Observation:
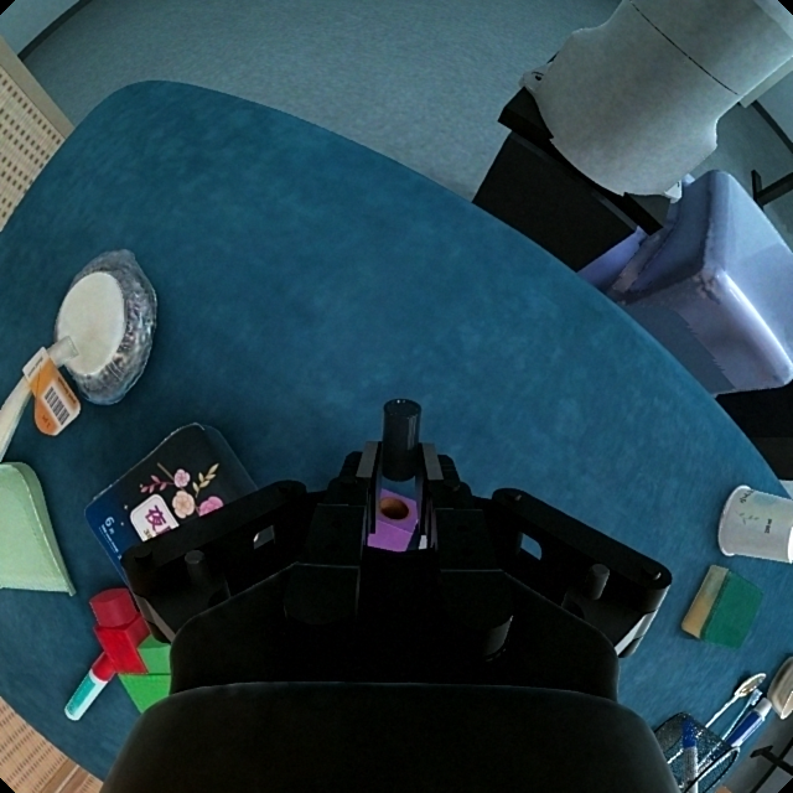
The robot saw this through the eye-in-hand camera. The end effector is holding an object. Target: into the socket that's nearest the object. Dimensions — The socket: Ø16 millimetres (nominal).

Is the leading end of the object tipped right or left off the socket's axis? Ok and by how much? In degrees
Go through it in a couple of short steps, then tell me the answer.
Leading end at [398, 470]
30 mm back along its center line: [402, 410]
If it were straight, that would be at [417, 411]
The difference has a component of 14.3 px left
At about 2.55 px/mm, that's 14.3 / 2.55 = 5.6 mm
Its back end leans asin(5.6 / 30) = 11° that way, so its leading end points right
Final answer: 11° right
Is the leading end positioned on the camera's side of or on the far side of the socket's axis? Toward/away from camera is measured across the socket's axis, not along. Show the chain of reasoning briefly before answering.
Leading end at [398, 470], socket at [394, 508]
Gap along the axis ≈ 36.1 mm
Pushed straight in, it lands at [379, 527]
Its miss has a component of 21.9 px towards the camera
Scale that way ≈ 1.33 px/mm
Offset = 21.9 / 1.33 = 16.5 mm
Final answer: camera's side
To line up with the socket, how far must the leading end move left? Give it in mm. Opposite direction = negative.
-3.8
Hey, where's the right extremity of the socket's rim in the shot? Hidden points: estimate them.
[408, 513]
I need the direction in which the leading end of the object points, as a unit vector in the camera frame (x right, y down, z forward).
[-0.05, 0.89, 0.45]
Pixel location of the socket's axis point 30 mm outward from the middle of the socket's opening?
[409, 464]
